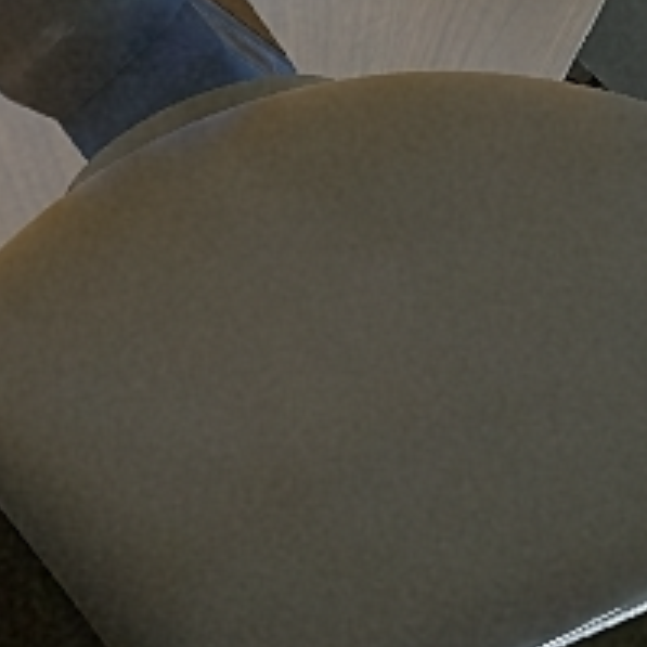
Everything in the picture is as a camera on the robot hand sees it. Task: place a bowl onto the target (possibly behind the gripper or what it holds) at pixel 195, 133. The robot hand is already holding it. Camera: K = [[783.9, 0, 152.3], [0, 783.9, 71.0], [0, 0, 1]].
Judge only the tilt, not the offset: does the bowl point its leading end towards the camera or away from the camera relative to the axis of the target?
towards
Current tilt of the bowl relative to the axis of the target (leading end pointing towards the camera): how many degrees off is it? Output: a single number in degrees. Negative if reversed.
4
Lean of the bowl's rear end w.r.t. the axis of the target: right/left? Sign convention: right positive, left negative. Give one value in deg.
-7
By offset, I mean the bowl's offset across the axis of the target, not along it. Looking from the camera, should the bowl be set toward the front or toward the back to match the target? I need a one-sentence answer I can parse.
It should be set toward the front.
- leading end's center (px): (216, 175)
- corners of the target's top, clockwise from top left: (97, 170), (225, 56), (287, 98), (170, 197)
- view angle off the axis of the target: 58°
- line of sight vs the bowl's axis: 65°
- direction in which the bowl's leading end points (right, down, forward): [-0.31, -0.77, 0.55]
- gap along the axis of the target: 8 mm
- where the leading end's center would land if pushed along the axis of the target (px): (195, 139)
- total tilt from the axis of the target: 8°
